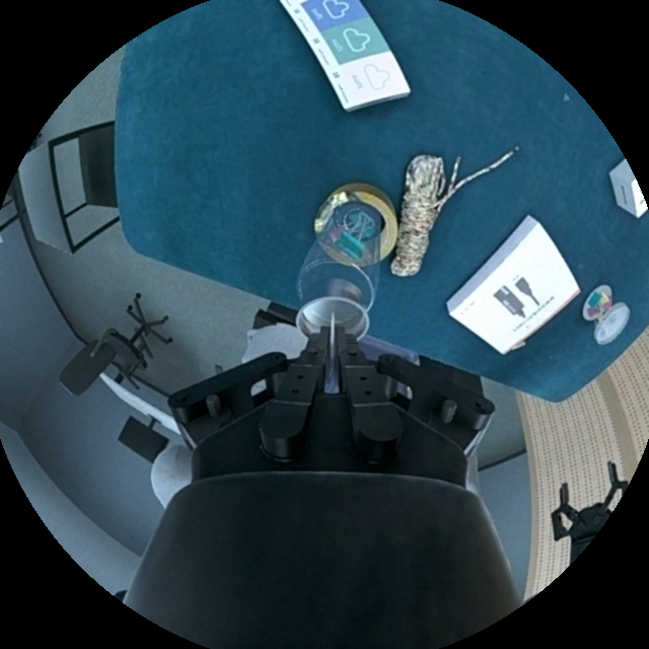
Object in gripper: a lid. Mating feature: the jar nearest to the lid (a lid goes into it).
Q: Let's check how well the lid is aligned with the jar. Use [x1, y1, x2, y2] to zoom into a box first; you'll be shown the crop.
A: [270, 230, 420, 380]
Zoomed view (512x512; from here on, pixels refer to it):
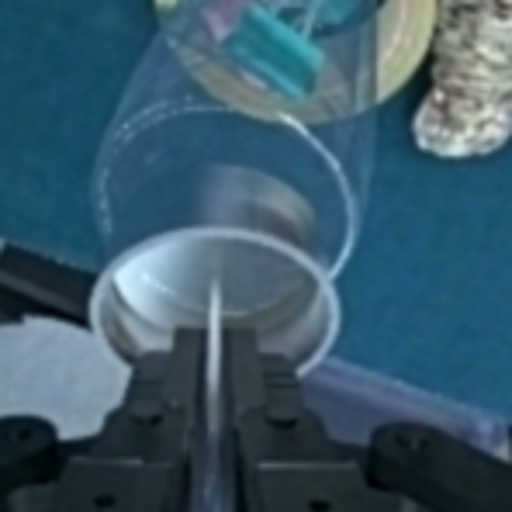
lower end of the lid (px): [215, 250]
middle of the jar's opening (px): [222, 217]
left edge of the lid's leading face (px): [109, 233]
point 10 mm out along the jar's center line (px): [213, 245]
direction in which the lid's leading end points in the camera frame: [0.04, -0.74, 0.67]
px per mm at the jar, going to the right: 4.5
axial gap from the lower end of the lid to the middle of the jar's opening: 0.0063 m
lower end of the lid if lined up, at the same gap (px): [217, 234]
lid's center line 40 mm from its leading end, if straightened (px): [176, 384]

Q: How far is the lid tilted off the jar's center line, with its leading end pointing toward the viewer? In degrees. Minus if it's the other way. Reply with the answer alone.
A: 1.8

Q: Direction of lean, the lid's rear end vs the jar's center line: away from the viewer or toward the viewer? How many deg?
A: away, 1.8°

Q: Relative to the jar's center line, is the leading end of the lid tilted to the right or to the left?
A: left

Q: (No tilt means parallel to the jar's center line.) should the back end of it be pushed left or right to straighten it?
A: left

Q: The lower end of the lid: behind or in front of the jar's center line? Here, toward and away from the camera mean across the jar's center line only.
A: behind

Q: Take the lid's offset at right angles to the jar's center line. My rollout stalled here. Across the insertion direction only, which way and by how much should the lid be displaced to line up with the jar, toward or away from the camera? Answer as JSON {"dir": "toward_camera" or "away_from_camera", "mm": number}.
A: {"dir": "toward_camera", "mm": 4.3}
